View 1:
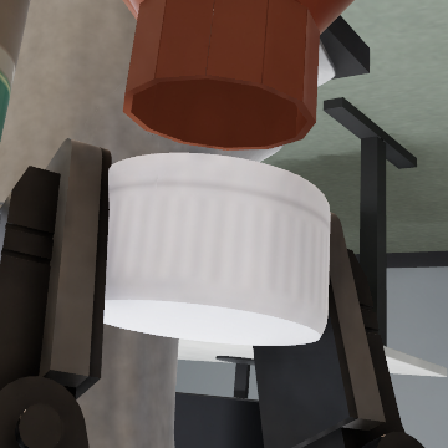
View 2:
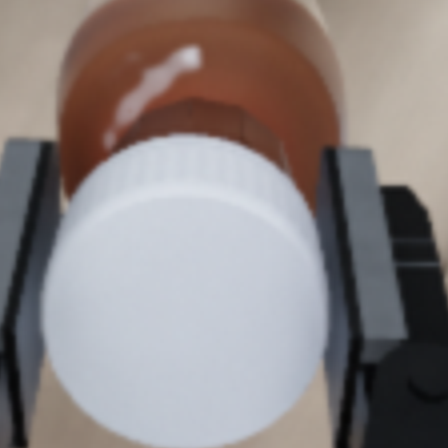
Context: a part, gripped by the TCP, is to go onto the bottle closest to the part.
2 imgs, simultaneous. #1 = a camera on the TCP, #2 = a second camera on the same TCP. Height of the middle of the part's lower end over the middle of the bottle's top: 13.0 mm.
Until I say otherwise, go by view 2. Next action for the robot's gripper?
Shift the part 1.1 mm right and 1.3 mm farther from the camera. Then guide it straight on.
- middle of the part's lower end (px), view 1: (211, 193)
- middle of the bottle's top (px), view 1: (217, 116)
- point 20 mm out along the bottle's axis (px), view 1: (205, 233)
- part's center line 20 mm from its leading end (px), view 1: (198, 319)
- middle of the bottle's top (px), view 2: (196, 229)
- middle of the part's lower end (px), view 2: (187, 255)
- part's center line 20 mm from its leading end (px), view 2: (184, 323)
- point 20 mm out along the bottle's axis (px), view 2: (193, 285)
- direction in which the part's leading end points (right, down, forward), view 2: [0.01, -0.28, 0.96]
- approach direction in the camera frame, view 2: [0.02, -0.25, 0.97]
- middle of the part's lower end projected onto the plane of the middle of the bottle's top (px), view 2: (190, 220)
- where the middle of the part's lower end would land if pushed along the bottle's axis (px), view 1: (218, 120)
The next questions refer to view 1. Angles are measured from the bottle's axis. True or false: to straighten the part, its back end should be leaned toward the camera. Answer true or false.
false
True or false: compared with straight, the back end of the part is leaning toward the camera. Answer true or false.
true
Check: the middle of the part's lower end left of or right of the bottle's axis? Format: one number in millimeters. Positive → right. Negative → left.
0.3
